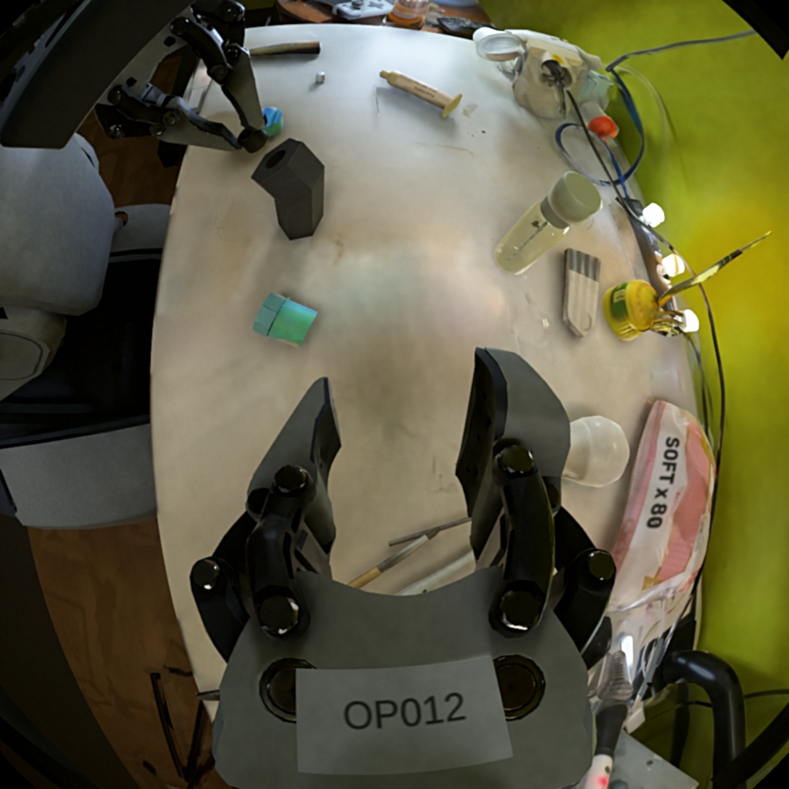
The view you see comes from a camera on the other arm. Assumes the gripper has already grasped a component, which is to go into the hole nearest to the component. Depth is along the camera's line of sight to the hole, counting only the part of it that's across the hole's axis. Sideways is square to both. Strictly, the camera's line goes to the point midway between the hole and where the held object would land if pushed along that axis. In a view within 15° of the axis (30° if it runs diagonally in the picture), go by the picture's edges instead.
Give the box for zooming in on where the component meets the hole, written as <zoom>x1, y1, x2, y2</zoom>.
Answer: <zoom>210, 110, 310, 210</zoom>
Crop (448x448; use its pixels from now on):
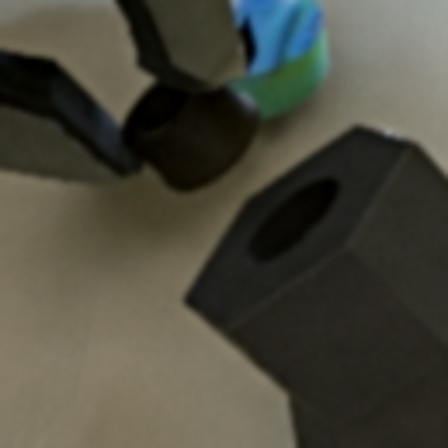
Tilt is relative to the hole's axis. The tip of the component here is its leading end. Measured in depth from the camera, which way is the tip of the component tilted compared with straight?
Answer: Away from the camera
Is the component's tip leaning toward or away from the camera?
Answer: It's leaning away from the camera.
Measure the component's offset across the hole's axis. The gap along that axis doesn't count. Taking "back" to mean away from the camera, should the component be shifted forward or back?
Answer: back
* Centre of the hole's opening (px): [292, 220]
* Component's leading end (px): [215, 147]
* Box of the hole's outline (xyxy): [245, 177, 339, 264]
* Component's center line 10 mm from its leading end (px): [168, 108]
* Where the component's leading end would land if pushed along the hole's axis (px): [297, 226]
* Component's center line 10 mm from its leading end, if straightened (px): [166, 102]
